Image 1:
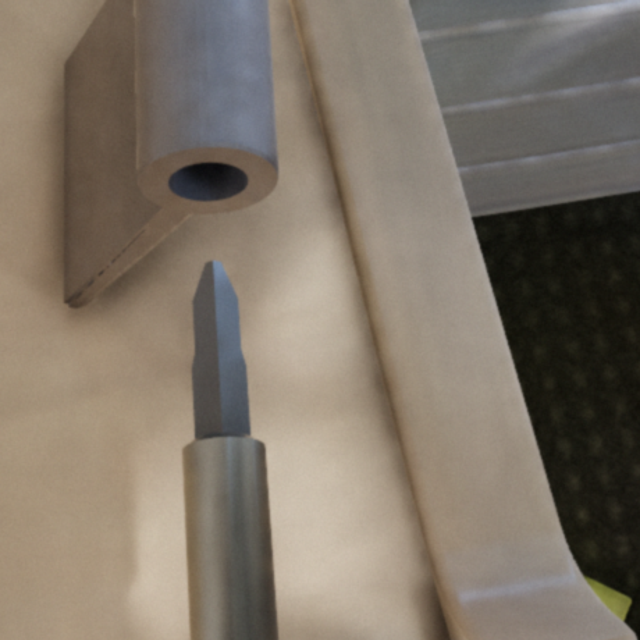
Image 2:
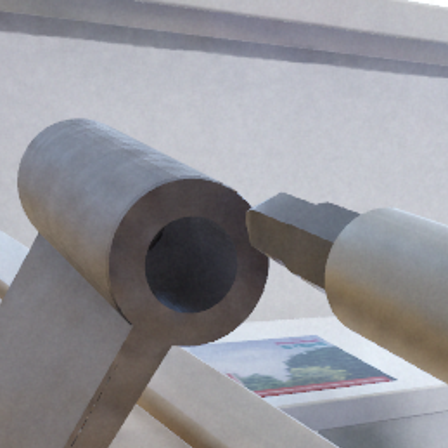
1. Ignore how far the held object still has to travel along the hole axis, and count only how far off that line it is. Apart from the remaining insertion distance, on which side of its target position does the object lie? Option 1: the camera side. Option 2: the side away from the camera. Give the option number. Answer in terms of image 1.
1
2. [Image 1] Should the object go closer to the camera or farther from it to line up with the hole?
Farther
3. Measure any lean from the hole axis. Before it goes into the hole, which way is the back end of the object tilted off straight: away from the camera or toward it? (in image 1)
The back end is tilted 2° toward the camera.
